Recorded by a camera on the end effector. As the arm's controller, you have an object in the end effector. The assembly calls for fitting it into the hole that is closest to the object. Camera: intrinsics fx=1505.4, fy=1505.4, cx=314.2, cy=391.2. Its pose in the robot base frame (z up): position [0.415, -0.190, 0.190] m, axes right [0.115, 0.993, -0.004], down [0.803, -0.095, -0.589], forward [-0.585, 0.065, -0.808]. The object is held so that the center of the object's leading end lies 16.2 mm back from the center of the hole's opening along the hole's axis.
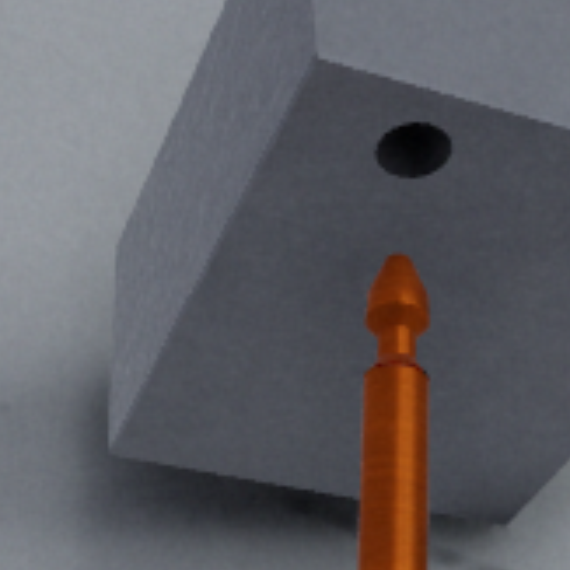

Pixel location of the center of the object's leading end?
[398, 259]
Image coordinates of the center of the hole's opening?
[413, 150]
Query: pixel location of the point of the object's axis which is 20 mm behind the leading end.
[394, 477]
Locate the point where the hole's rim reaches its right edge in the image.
[452, 146]
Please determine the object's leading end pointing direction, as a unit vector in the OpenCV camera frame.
[0.04, -0.85, 0.53]
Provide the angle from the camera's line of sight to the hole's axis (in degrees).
45°
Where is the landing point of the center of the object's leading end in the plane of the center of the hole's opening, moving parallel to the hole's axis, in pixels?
[383, 117]
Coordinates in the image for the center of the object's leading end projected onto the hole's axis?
[430, 291]
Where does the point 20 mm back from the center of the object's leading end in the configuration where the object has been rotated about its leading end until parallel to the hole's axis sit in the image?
[420, 467]
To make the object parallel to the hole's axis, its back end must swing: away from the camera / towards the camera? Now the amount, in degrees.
Towards, 3°
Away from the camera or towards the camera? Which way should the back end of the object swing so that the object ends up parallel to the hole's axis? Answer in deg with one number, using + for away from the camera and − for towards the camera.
-3
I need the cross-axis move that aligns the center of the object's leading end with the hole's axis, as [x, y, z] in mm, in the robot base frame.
[0.2, 2.8, -4.2]
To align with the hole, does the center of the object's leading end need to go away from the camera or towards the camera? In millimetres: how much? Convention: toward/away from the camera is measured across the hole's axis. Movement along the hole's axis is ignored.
Away, 4.5 mm
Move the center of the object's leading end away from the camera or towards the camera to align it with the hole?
Away
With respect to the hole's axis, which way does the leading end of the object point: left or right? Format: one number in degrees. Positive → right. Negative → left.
6
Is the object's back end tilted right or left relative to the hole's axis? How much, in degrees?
Left, 6°
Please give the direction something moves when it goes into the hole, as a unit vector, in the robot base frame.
[-1.00, 0.07, 0.00]
